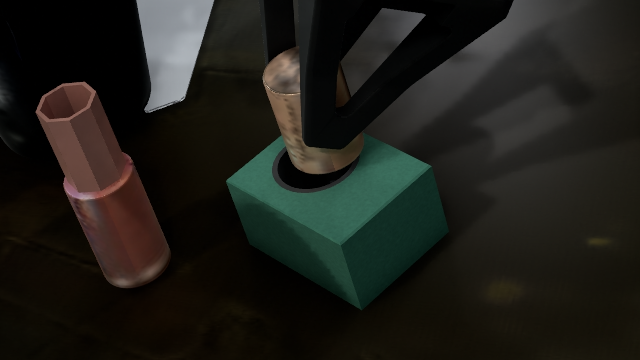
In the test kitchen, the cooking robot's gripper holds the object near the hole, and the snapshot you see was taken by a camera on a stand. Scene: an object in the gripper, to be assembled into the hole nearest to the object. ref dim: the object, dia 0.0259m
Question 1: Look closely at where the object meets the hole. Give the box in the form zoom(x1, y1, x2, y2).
zoom(230, 80, 390, 240)
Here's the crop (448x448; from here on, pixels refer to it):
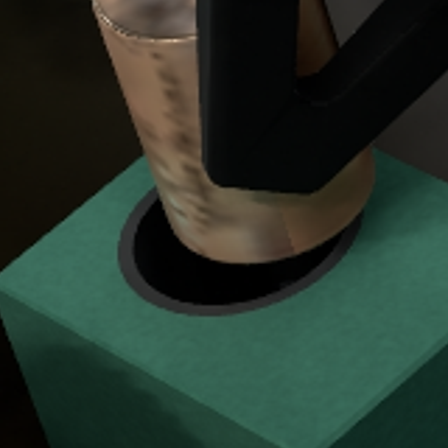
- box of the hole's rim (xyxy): [133, 154, 348, 304]
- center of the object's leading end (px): (273, 193)
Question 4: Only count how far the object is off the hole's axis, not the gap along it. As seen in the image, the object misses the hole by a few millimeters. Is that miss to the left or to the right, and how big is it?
To the right, 5.1 mm
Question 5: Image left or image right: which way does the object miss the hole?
Image right
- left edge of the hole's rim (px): (134, 262)
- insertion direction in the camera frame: [0.24, 0.72, 0.65]
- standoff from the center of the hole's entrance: 2.4 mm
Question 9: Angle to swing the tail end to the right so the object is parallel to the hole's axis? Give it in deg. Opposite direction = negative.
1
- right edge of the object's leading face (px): (375, 159)
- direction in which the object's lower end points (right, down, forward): [0.25, 0.72, 0.64]
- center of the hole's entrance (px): (240, 228)
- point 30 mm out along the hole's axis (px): (179, 41)
